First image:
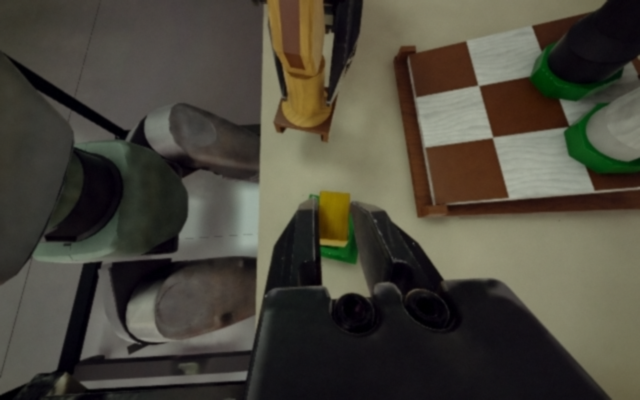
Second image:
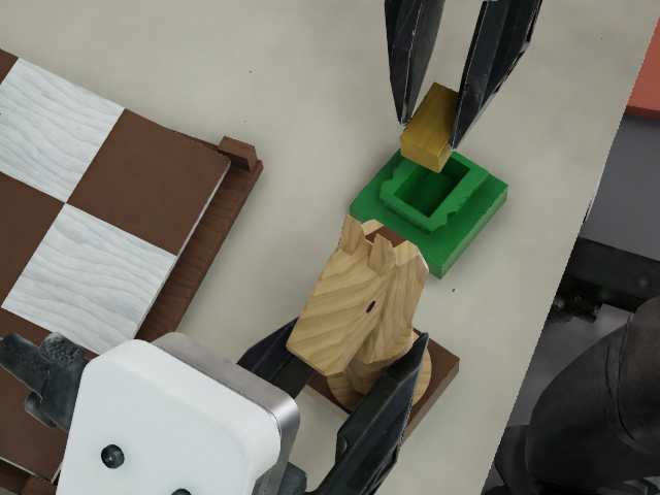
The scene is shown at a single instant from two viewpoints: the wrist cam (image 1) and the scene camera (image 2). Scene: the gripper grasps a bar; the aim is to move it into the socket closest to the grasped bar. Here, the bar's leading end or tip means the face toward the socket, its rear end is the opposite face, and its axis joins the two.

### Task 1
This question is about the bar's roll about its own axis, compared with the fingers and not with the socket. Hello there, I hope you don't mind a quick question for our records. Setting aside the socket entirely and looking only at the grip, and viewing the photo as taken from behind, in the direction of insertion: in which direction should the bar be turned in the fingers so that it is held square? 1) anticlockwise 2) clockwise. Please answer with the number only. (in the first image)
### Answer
1

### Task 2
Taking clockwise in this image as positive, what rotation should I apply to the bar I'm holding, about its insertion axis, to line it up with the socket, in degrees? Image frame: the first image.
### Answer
+7°

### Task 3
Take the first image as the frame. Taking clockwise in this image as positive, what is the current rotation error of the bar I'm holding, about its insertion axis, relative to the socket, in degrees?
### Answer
-7°

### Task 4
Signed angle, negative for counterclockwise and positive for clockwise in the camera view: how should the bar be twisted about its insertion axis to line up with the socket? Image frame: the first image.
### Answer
7°

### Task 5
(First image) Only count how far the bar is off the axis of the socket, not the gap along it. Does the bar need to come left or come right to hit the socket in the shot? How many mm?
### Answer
Right, 2 mm

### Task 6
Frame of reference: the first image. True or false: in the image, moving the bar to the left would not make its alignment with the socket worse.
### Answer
False

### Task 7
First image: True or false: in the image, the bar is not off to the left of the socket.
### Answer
False

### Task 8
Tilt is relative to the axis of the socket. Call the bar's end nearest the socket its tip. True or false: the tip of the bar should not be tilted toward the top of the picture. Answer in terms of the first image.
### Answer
False

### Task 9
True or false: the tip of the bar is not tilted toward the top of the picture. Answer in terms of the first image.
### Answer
True
